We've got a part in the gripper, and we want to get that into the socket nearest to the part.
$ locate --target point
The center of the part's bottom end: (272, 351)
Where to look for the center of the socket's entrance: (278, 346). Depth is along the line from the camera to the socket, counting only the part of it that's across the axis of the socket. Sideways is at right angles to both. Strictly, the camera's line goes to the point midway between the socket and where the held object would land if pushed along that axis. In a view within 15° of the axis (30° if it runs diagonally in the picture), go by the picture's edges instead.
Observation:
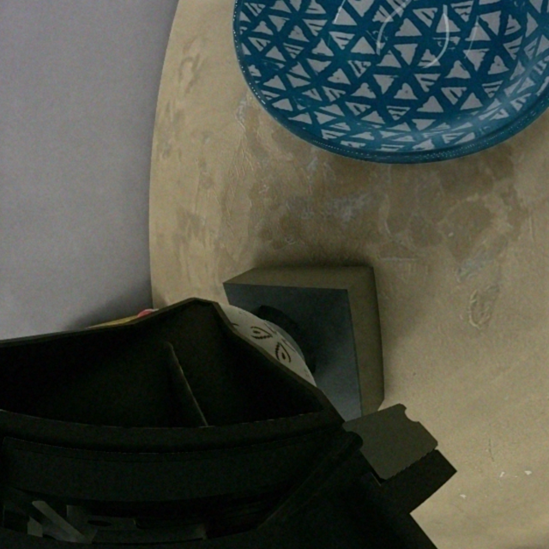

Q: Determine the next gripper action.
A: Swing the part's back end 5° toward the top of the picture and 3° to the far side, pivoting on its leading end. Move the part 6.9 mm to the far side. Then guide it straight in.
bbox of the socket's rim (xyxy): [246, 305, 315, 382]
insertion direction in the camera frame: [0.66, -0.35, 0.66]
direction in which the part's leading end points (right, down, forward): [0.59, -0.39, 0.71]
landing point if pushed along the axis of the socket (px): (283, 343)
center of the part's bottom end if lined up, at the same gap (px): (267, 354)
